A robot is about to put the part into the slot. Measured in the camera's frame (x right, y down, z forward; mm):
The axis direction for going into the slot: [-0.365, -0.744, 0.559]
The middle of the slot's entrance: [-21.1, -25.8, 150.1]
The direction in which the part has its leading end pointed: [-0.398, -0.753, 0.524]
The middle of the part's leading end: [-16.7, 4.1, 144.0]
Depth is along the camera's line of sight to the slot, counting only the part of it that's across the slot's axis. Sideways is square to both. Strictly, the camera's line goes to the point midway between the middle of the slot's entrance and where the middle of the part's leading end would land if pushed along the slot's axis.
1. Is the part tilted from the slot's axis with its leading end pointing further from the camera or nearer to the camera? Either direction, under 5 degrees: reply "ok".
ok

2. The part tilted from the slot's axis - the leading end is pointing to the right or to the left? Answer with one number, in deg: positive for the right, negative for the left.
-2

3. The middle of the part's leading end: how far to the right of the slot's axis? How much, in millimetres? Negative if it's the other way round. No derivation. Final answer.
-8

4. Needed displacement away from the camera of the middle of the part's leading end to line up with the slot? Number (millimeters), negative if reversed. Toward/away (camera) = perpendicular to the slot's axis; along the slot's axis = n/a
-12
